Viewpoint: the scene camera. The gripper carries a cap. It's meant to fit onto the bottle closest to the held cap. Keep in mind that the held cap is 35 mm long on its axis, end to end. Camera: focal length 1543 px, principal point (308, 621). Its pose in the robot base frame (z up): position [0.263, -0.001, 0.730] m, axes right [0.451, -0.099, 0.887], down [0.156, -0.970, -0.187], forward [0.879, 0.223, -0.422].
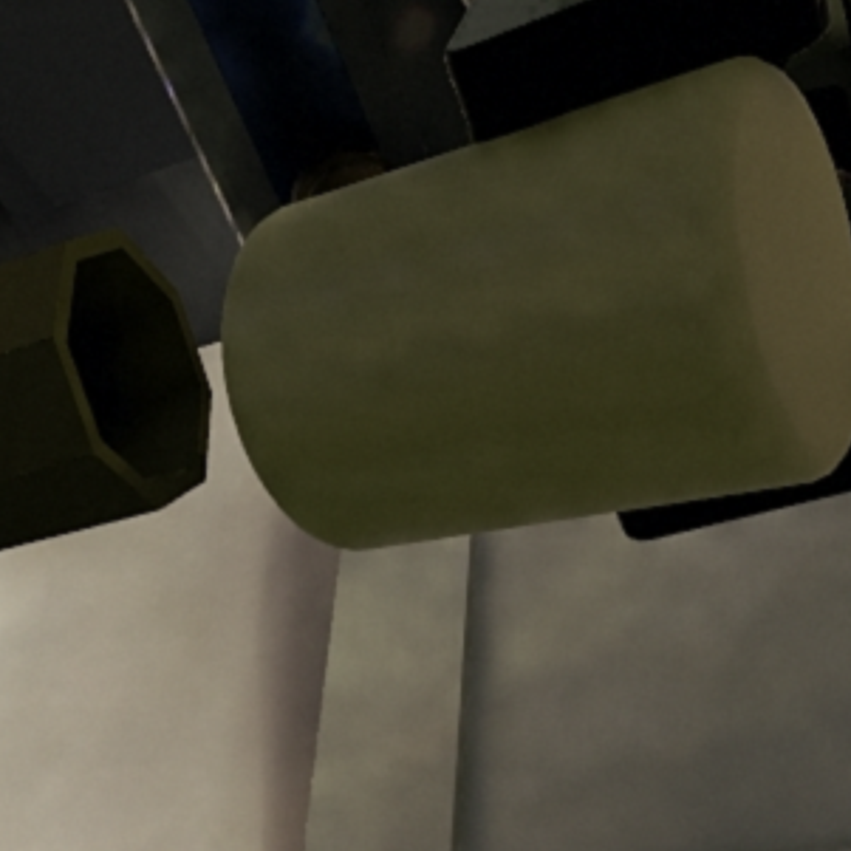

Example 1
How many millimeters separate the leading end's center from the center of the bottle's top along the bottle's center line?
11.7 mm
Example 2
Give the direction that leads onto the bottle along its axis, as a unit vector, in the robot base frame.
[0.00, 0.00, -1.00]
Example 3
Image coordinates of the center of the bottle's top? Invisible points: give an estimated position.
(140, 366)
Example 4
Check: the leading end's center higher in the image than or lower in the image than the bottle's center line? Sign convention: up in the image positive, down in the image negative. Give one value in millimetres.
-4.7
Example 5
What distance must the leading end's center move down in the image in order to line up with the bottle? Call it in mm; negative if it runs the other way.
-4.7
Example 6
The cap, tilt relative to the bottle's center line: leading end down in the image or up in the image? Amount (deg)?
2.7° up
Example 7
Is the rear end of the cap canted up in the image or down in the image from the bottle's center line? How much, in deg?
2.7° down
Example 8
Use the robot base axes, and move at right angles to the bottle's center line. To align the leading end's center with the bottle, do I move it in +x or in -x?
-x
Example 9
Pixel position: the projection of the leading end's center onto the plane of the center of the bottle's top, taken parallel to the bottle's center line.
(183, 421)
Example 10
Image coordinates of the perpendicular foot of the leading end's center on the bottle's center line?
(284, 322)
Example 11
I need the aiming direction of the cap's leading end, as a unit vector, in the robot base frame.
[0.16, 0.13, -0.98]
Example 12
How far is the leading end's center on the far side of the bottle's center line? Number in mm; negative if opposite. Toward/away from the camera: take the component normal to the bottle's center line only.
3.8
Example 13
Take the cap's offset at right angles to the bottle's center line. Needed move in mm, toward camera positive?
3.8 mm
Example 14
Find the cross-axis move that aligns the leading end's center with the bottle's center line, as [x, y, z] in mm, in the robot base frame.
[-5.4, 2.6, 0.0]
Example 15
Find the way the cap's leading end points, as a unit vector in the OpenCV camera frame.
[-0.81, 0.09, 0.58]
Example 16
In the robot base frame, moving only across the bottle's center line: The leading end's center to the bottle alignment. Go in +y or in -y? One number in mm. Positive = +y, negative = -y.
2.6
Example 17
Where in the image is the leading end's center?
(323, 381)
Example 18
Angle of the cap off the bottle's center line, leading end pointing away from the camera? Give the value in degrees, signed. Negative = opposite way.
11.4
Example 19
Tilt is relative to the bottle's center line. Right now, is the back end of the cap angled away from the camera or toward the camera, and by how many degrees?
Toward the camera, 11.4 degrees
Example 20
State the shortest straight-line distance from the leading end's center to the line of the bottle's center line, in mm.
6.0
